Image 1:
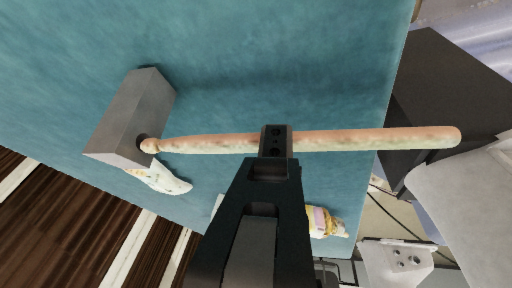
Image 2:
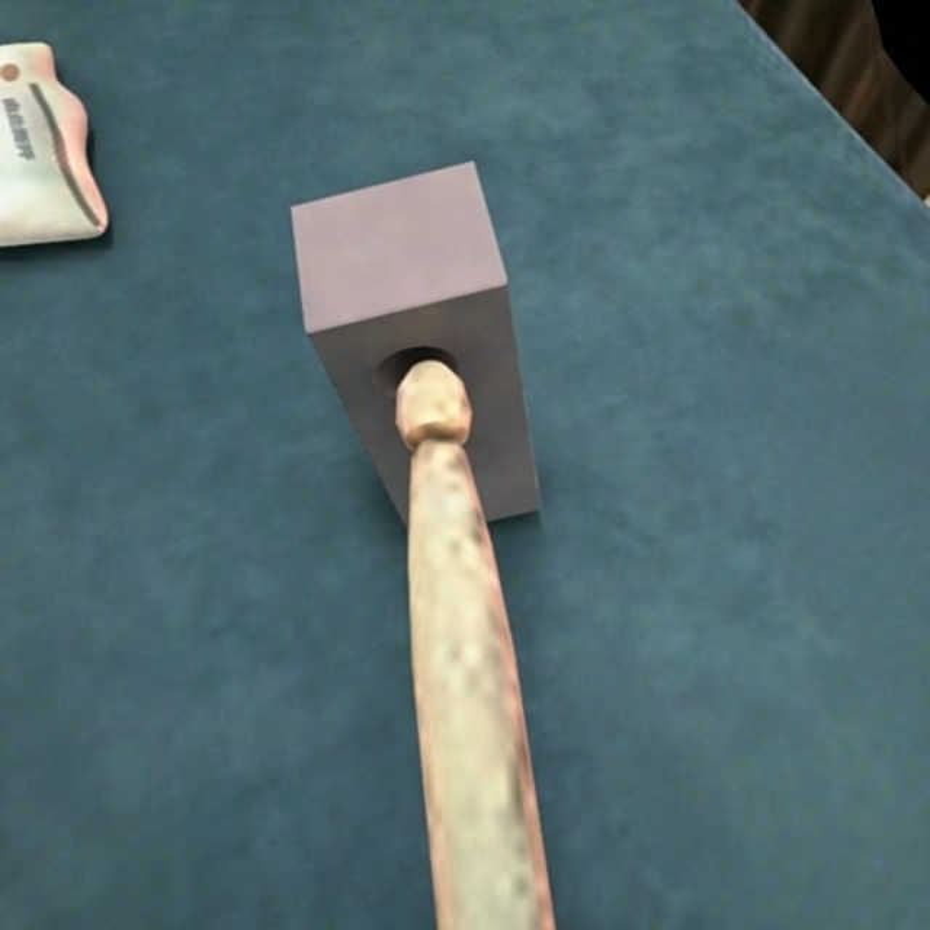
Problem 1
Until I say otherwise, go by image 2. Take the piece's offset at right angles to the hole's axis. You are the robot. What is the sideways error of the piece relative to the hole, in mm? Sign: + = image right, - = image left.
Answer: +2.5 mm

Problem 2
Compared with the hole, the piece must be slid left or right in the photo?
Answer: Left

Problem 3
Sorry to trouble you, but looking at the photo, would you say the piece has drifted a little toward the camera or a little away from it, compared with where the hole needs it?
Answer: toward

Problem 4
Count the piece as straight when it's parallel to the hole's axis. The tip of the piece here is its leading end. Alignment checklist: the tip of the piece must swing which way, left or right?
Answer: left

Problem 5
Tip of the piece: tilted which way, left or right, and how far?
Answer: 4° to the right

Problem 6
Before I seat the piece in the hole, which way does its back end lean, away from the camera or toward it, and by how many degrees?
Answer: Away from the camera, by 3 degrees.

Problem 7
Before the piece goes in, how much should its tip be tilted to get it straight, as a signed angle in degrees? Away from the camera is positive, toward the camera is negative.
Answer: +3°

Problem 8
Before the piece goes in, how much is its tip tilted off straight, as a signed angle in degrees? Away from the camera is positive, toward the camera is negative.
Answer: -3°
